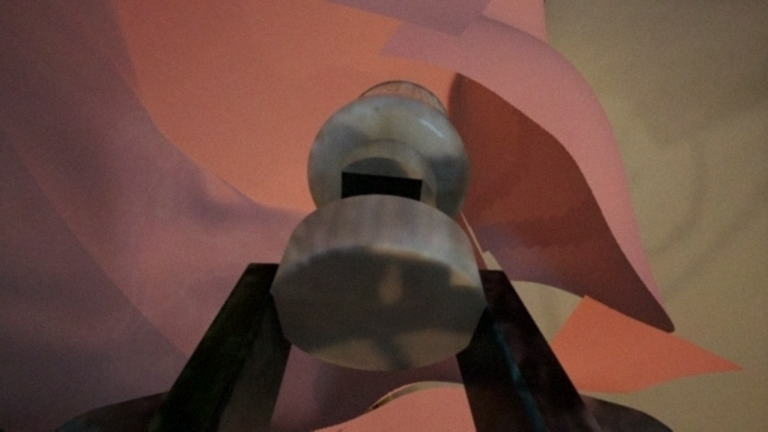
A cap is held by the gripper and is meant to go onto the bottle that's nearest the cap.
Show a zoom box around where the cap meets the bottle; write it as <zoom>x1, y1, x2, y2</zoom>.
<zoom>220, 20, 570, 370</zoom>
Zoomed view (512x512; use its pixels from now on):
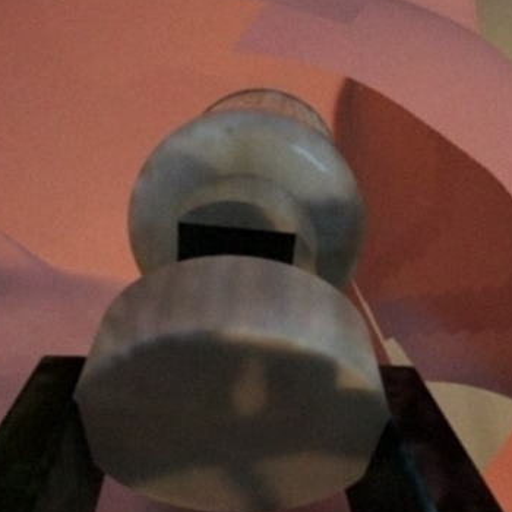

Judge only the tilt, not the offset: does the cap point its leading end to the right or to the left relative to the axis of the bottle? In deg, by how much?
left, 5°

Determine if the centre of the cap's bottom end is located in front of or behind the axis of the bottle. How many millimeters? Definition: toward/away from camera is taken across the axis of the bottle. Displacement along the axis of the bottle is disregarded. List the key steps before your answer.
Leading end at [233, 365], bottle at [233, 281]
Gap along the axis ≈ 23.1 mm
Pushed straight on, it lands at [244, 292]
Its miss has a component of 8.8 px away from the viewer
Scale that way ≈ 4.81 px/mm
Offset = 8.8 / 4.81 = 1.8 mm
Final answer: behind, 1.8 mm

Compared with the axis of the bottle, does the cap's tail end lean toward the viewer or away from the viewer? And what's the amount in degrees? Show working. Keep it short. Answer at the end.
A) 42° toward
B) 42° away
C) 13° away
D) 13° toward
If it were straight, the cap would be seen about 36° from end-on
It's seen about 49° from end-on
Its tail end leans 49 - 36 = 13° away from the viewer, so its leading end points toward the viewer
Final answer: C
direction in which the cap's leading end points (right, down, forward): [0.03, -0.64, 0.77]
